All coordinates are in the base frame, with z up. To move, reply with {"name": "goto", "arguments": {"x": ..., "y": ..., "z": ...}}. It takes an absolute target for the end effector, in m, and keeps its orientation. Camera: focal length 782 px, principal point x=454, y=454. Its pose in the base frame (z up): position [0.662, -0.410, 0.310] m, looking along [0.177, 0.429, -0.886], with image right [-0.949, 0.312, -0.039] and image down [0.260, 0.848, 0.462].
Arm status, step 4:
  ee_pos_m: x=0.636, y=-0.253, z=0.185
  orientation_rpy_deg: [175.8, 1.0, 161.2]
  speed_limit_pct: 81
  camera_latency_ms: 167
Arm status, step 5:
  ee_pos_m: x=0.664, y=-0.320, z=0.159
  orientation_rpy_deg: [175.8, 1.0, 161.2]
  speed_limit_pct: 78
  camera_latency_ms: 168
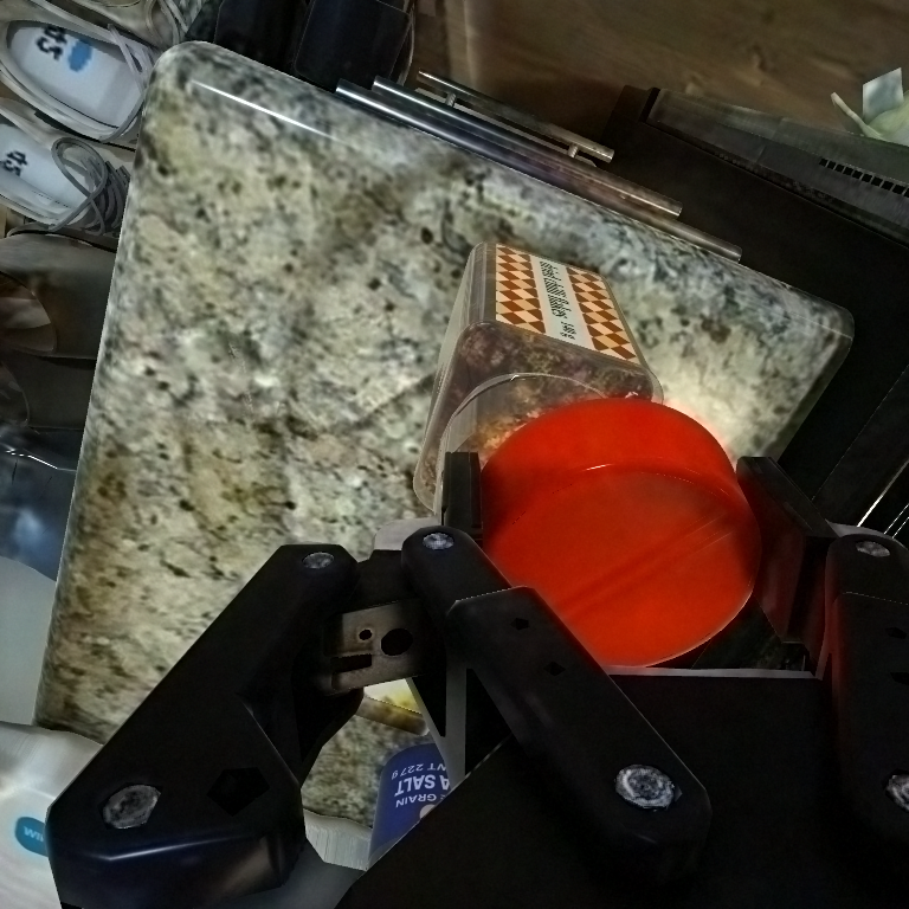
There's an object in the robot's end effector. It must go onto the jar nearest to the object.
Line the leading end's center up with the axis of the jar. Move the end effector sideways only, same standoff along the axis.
{"name": "goto", "arguments": {"x": 0.678, "y": -0.317, "z": 0.159}}
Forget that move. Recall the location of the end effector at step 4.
x=0.636, y=-0.253, z=0.185
